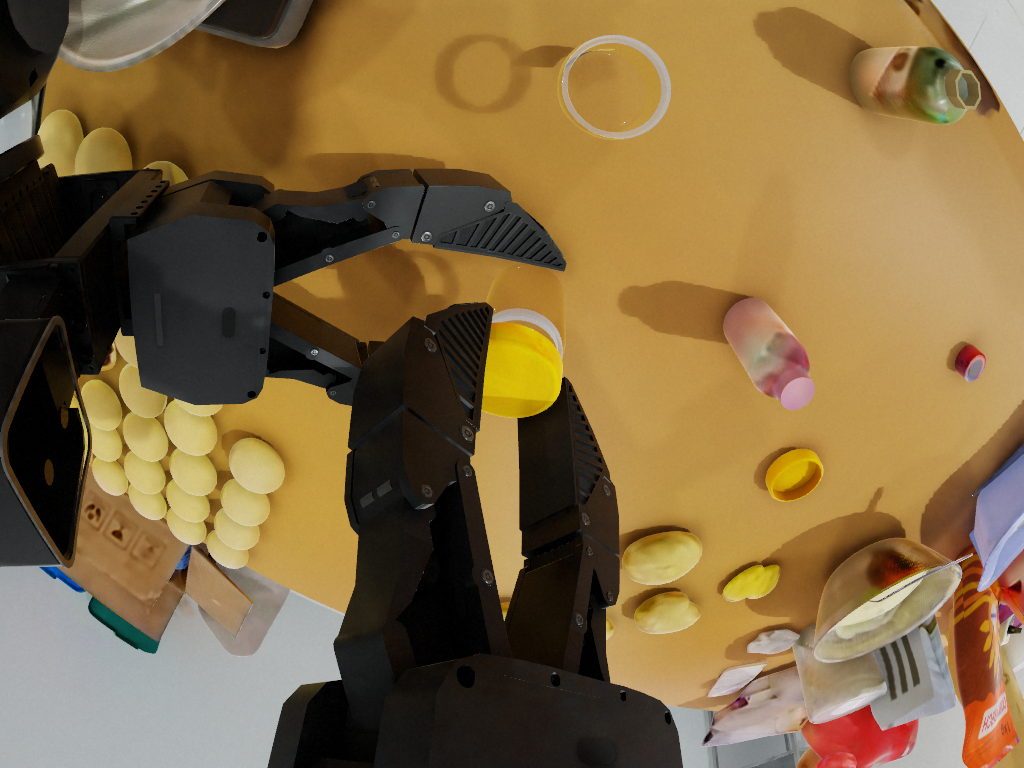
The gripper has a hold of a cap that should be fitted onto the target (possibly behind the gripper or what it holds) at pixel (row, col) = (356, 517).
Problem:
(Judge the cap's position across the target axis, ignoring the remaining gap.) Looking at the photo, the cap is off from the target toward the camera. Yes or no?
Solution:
Yes

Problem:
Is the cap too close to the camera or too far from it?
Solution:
Too close

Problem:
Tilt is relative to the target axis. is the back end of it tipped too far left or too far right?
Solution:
left

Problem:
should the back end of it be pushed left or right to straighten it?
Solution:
right

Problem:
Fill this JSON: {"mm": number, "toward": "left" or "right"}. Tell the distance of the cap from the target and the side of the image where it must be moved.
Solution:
{"mm": 3.1, "toward": "right"}

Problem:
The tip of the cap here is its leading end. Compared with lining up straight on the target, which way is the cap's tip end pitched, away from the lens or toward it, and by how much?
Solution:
Toward the lens, 14°

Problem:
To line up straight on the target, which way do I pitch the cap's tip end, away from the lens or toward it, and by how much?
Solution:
Away from the lens, 14°
